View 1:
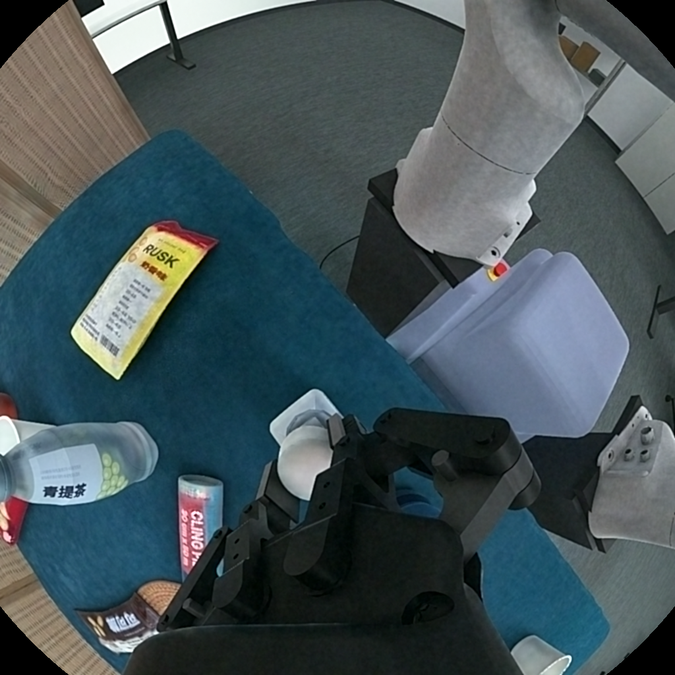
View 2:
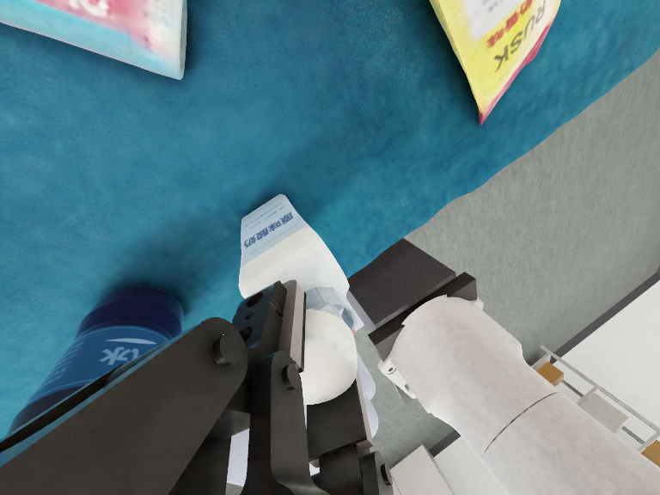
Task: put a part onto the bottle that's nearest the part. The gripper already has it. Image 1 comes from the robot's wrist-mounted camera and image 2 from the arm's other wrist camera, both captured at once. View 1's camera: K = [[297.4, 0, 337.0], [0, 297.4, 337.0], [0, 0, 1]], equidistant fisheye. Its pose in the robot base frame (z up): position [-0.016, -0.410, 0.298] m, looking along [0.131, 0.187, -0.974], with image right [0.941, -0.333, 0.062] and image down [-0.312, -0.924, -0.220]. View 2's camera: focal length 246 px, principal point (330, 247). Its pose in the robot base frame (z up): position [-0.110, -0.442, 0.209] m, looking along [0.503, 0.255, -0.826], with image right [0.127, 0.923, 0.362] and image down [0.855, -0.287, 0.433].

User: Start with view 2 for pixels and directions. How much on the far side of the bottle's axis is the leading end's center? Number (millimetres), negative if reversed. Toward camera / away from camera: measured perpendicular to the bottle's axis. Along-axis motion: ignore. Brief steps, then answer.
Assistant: Leading end at (307, 342), bottle at (323, 331)
Gap along the axis ≈ 6.0 mm
Pushed straight on, it lands at (303, 332)
Its miss has a component of 7.8 px to the near side
Scale that way ≈ 1.59 px/mm
Offset = 7.8 / 1.59 = 4.9 mm
Answer: -4.9
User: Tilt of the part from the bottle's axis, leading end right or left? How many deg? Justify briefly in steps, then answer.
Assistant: Leading end at (307, 342)
10 mm back along its center line: (306, 363)
If it were straight, that would be at (315, 363)
The difference has a component of 8.4 px left
At about 2.8 px/mm, that's 8.4 / 2.8 = 3.0 mm
Its tail end leans asin(3.0 / 10) = 17° that way, so its leading end points right
Answer: 17° right
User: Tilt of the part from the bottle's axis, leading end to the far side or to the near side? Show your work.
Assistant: Leading end at (307, 342)
10 mm back along its center line: (306, 363)
If it were straight, that would be at (315, 363)
The difference has a component of 2.0 px to the near side
At about 1.7 px/mm, that's 2.0 / 1.7 = 1.2 mm
Its tail end leans asin(1.2 / 10) = 7° that way, so its leading end points to the far side
Answer: Far side
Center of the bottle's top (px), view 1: (314, 438)
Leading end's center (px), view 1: (312, 456)
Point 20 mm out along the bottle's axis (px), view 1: (314, 443)
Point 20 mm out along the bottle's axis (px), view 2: (341, 369)
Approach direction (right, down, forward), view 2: [-0.36, -0.43, 0.83]
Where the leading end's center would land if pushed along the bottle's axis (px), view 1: (313, 454)
